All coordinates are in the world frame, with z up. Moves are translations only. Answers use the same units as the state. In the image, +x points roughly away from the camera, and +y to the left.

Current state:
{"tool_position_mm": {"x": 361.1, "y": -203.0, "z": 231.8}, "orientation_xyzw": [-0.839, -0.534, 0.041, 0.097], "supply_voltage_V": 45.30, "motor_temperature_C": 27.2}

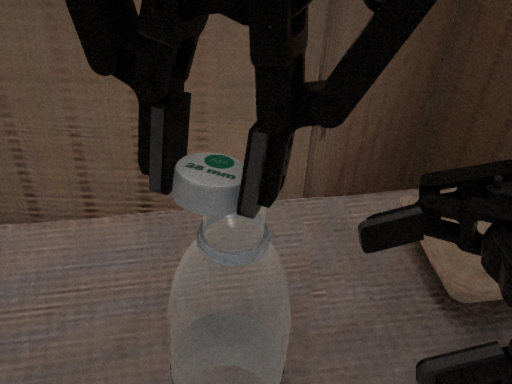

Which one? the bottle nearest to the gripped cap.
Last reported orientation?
[-0.839, -0.534, 0.041, 0.097]
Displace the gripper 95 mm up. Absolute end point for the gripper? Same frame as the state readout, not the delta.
{"x": 361.1, "y": -203.0, "z": 326.8}
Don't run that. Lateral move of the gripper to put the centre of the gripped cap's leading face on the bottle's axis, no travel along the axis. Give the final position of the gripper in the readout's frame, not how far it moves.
{"x": 357.9, "y": -212.9, "z": 231.8}
